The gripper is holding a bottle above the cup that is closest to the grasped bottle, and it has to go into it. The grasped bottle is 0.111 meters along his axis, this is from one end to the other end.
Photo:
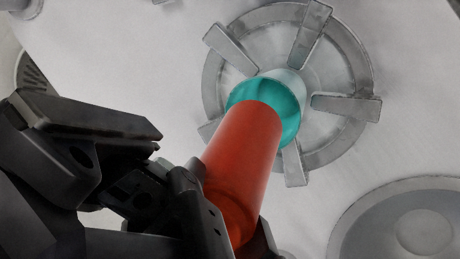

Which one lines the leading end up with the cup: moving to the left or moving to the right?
Right

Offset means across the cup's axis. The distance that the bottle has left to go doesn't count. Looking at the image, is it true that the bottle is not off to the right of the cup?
Yes

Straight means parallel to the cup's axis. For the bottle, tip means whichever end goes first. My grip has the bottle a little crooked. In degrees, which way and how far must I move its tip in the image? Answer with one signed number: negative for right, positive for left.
-3°

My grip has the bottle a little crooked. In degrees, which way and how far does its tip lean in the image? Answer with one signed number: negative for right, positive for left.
3°

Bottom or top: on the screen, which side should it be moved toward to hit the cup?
top

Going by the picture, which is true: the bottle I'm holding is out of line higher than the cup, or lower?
lower

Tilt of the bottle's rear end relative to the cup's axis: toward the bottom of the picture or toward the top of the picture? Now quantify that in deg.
Down, 10°

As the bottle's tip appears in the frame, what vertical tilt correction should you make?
Tip tilted down
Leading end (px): (252, 127)
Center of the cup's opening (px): (261, 115)
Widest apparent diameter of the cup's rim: 75 px
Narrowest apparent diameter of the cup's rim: 71 px
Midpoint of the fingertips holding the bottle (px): (215, 204)
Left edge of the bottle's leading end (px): (223, 125)
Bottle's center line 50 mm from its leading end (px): (232, 173)
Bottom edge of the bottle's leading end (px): (253, 153)
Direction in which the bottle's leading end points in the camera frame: [0.24, -0.45, 0.86]
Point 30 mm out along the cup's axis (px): (249, 129)
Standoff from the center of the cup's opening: 15 mm
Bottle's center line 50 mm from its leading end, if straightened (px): (226, 156)
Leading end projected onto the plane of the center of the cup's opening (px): (258, 120)
